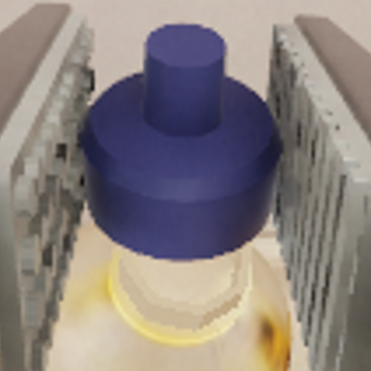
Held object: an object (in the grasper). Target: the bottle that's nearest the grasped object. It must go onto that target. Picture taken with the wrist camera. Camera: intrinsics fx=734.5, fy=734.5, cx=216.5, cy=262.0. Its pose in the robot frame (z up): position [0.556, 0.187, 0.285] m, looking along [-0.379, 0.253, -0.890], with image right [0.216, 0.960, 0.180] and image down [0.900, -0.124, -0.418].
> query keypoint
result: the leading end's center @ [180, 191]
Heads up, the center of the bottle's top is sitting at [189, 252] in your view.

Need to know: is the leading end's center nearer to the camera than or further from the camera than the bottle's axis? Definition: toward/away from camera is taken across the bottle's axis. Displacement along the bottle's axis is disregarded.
Further
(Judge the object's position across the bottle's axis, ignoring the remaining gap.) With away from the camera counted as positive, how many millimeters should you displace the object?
-2.3 mm
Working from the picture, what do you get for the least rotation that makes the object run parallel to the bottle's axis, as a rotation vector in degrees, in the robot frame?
[-2, 18, 0]
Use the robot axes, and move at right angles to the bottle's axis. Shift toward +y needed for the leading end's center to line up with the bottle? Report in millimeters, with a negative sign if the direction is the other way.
2.2
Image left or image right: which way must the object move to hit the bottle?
Image right
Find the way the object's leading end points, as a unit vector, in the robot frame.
[0.30, 0.04, -0.95]
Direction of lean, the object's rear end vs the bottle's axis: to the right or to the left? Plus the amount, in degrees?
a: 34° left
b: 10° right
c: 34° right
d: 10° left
d
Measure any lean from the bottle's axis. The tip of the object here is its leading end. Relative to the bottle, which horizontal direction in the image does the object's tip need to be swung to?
Left
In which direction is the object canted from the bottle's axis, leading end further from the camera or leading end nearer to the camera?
Nearer
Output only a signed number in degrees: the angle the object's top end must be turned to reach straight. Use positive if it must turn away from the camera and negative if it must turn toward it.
-15
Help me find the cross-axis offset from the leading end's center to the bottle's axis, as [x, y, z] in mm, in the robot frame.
[3.7, 2.2, 0.0]
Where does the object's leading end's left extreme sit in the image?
[88, 176]
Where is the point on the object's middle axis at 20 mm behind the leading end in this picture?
[185, 60]
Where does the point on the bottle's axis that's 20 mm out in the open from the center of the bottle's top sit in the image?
[213, 180]
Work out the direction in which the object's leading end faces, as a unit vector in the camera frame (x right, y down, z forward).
[-0.06, 0.67, 0.74]
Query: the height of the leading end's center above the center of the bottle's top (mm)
11.5 mm
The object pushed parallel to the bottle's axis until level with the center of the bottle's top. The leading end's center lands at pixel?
[169, 231]
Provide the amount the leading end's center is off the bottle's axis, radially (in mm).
4.3 mm
